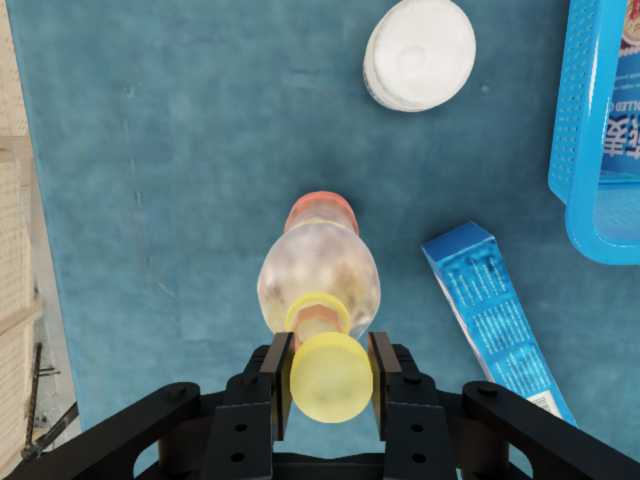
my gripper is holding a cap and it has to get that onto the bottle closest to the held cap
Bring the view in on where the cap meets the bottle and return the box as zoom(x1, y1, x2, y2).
zoom(200, 270, 360, 430)
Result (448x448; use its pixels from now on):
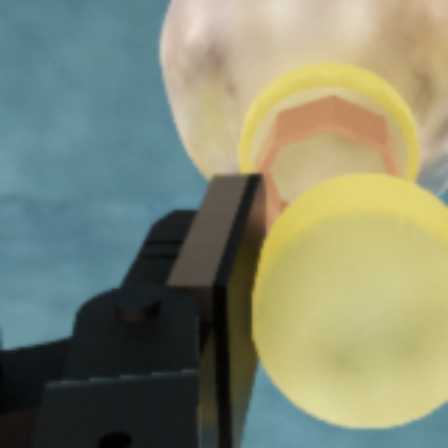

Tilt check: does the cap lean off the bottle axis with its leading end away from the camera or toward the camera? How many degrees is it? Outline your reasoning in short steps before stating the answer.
If it were straight, the cap would be seen about 34° from end-on
It's seen about 26° from end-on
Its rear end leans 34 - 26 = 8° toward the camera, so its leading end points away from the camera
=> 8 degrees away

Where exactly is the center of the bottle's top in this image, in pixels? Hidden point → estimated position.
(327, 193)

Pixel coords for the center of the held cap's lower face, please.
(366, 273)

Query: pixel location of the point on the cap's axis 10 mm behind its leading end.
(367, 309)

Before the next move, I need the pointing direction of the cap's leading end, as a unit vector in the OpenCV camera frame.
[0.01, -0.13, 0.99]

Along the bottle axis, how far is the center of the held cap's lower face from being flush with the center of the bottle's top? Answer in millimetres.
22.2 mm

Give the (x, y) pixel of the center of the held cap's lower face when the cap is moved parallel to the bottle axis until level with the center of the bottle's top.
(365, 188)

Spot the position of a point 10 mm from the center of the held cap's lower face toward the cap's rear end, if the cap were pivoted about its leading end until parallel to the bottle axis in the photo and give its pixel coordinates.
(367, 319)
